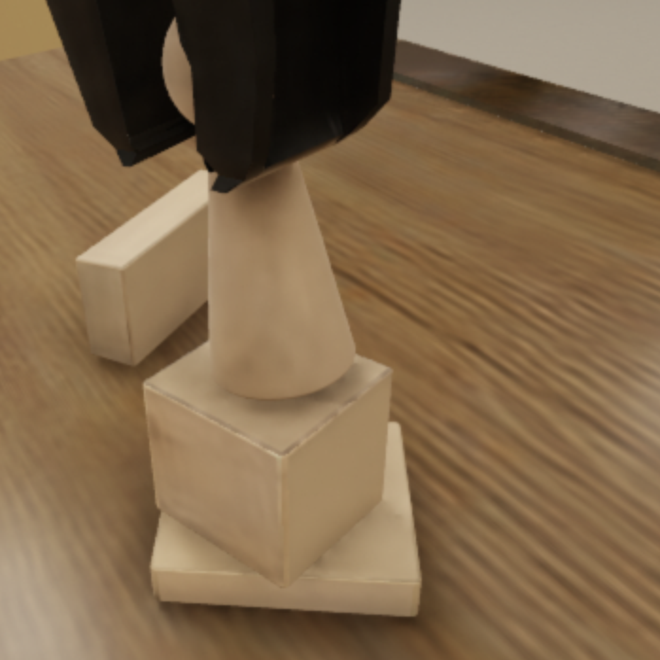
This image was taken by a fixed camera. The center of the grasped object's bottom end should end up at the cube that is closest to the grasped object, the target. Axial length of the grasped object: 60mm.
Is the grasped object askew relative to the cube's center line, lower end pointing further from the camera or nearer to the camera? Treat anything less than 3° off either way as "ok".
ok
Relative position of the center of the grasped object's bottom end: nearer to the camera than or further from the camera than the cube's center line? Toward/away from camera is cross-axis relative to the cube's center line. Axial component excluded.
further
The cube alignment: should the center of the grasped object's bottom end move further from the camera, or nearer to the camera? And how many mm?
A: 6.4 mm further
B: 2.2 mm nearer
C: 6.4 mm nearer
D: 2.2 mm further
B
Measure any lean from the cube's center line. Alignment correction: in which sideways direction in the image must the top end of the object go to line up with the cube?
Right
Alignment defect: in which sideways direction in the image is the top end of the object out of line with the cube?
Left
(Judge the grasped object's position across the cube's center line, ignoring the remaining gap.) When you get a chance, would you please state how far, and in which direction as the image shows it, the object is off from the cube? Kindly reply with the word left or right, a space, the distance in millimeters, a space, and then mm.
right 2.7 mm
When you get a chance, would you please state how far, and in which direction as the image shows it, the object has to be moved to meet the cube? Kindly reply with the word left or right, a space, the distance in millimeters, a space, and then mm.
left 2.7 mm
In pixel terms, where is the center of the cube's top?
(265, 375)
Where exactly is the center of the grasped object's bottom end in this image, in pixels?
(281, 359)
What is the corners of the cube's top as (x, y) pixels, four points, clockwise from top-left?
(139, 382), (250, 310), (396, 367), (283, 457)
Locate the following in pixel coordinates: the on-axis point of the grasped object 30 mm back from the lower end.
(256, 194)
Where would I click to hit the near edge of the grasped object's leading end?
(282, 401)
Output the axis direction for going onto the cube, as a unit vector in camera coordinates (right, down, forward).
[0.12, 0.82, 0.55]
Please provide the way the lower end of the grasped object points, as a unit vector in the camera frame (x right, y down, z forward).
[0.23, 0.82, 0.52]
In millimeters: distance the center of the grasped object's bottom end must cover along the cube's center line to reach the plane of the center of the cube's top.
1.7 mm
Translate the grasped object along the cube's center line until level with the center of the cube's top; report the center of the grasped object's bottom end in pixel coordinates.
(281, 367)
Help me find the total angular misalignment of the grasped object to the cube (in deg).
6°
